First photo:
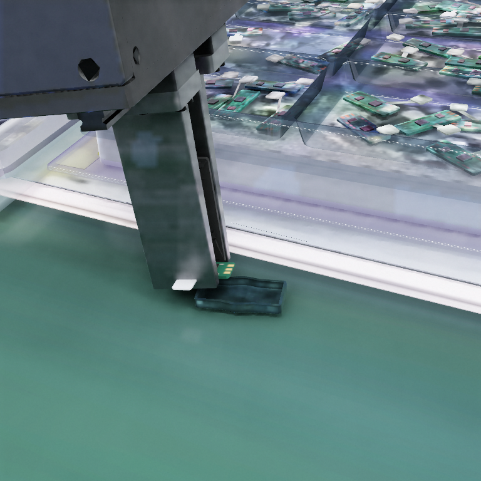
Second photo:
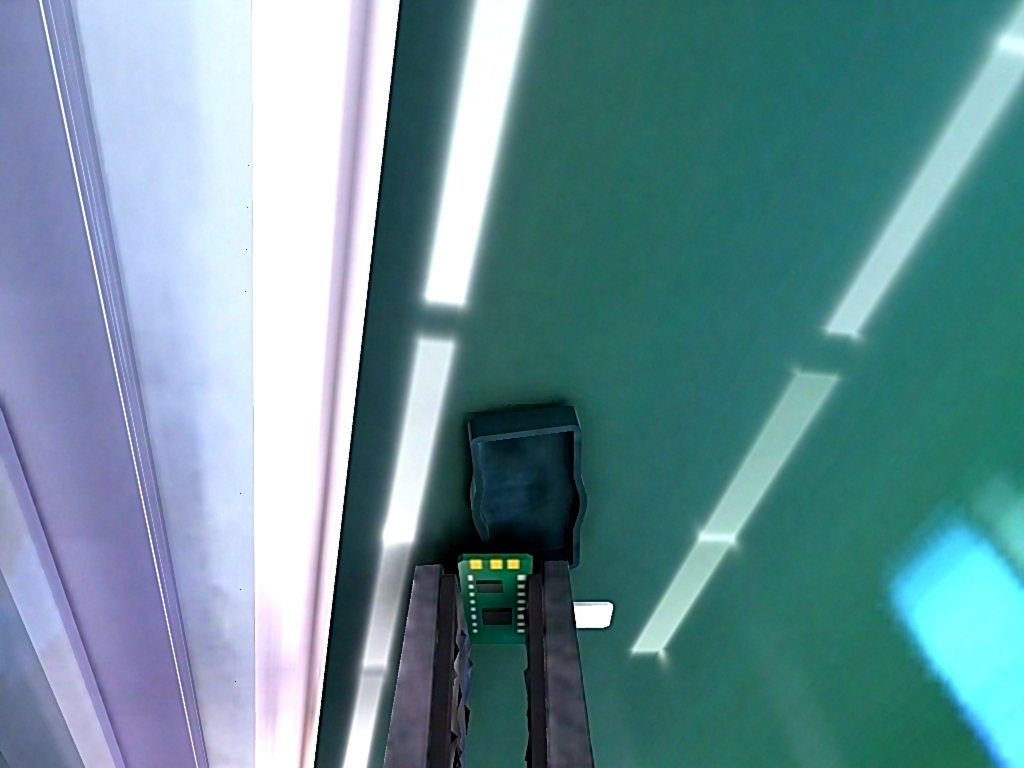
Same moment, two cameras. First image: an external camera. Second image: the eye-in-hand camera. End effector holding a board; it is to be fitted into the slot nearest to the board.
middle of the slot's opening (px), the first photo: (240, 290)
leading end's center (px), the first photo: (197, 271)
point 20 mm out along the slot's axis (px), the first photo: (237, 247)
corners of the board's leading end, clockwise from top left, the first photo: (167, 264), (236, 264), (228, 279), (157, 278)
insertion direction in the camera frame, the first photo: [0.06, 0.82, 0.58]
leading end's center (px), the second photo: (497, 598)
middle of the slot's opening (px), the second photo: (529, 509)
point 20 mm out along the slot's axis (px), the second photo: (554, 631)
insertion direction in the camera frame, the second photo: [-0.14, -0.65, 0.75]
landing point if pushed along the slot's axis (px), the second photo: (495, 586)
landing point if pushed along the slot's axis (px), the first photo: (197, 276)
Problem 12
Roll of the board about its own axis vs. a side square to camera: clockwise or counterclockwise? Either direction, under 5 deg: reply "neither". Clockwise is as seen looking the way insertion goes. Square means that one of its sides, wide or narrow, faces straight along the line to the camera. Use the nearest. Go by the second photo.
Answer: neither
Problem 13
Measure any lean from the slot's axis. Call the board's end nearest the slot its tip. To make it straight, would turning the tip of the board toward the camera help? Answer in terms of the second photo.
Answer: No
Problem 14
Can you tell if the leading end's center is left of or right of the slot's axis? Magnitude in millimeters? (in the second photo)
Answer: left, 7.3 mm
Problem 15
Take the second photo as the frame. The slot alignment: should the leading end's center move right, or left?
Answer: right
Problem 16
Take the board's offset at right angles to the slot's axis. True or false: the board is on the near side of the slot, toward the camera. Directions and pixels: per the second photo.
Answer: False
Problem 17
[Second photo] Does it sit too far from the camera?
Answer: Yes.
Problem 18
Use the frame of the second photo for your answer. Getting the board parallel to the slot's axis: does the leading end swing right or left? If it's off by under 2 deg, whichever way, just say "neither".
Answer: left
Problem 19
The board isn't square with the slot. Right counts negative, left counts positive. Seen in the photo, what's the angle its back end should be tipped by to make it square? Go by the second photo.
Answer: -8°
